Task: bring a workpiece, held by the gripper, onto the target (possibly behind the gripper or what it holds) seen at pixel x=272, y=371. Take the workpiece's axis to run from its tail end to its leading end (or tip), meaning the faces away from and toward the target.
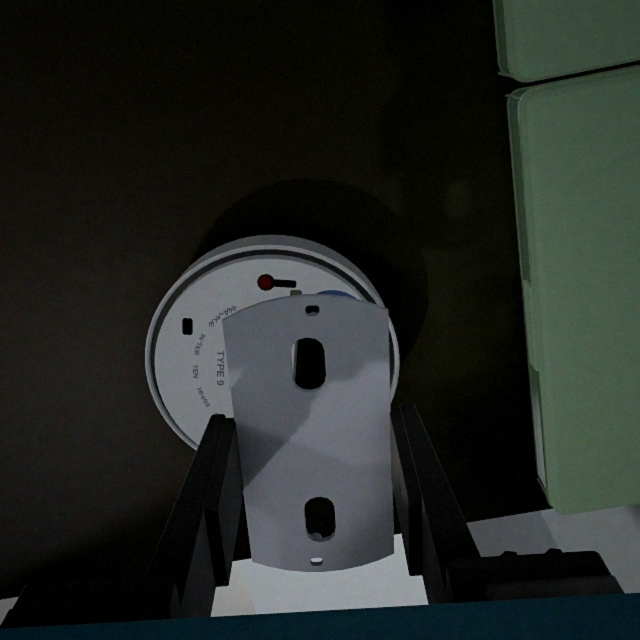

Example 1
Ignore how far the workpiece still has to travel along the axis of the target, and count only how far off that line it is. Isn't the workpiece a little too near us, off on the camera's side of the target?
Yes
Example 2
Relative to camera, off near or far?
Near
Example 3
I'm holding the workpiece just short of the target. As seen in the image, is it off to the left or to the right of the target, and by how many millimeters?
To the right, 15.4 mm
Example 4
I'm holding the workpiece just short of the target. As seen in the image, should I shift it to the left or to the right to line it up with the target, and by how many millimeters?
To the left, 15.4 mm
